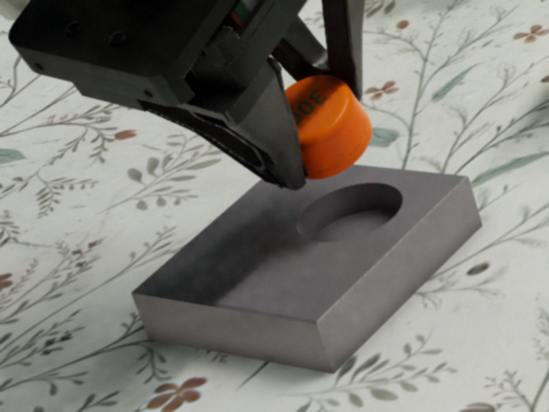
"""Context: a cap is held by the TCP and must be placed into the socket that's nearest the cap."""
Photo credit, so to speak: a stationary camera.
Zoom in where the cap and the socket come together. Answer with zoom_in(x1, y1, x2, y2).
zoom_in(220, 60, 500, 340)
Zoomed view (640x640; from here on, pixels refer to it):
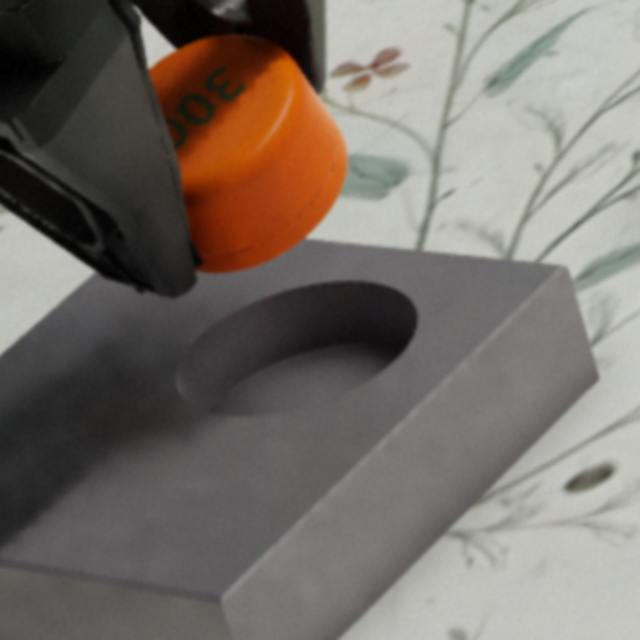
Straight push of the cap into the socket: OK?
No. Swing the cap's tail end 12° to the right and 18° further from the camera, pivoting on its bottom. Then guide it straight in.
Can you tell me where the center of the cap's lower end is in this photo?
(250, 188)
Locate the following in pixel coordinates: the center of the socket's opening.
(296, 347)
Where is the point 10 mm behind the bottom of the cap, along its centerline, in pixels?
(221, 144)
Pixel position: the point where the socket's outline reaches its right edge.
(416, 309)
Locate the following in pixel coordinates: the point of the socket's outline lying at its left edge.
(176, 385)
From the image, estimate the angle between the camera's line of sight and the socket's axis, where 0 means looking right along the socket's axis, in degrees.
62°
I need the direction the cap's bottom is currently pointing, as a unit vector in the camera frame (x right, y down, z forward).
[0.43, 0.59, 0.69]
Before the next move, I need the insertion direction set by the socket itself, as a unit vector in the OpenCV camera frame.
[0.29, 0.84, 0.45]
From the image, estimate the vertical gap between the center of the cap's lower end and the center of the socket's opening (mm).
27.4 mm
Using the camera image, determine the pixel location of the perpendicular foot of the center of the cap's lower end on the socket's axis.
(244, 183)
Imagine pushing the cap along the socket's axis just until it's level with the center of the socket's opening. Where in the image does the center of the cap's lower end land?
(302, 352)
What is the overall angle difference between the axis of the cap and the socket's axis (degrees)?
21°
